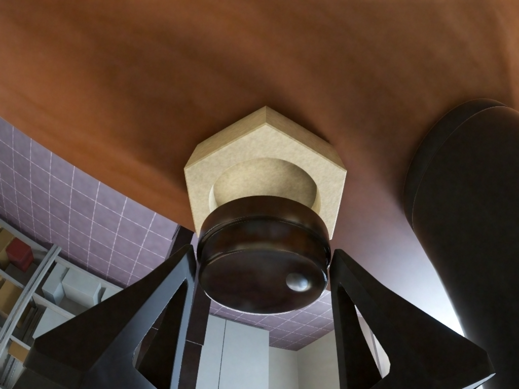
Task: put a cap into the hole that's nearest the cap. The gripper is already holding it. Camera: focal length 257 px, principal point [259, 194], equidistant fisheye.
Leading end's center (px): [264, 246]
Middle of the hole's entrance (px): [264, 208]
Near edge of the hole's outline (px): [265, 157]
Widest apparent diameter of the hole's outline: 112 px
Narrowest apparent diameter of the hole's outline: 90 px
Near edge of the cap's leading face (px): [264, 195]
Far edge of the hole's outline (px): [264, 247]
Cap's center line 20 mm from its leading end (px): [262, 281]
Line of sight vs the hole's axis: 38 degrees
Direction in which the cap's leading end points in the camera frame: [0.04, -0.61, 0.79]
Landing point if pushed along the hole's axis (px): [264, 208]
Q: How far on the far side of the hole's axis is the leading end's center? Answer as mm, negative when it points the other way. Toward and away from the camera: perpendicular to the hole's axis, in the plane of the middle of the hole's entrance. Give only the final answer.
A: 0.2
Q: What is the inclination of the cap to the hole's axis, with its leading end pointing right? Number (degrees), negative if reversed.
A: 1
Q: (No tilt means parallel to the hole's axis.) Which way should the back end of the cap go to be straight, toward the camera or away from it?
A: Toward the camera, by 3°.
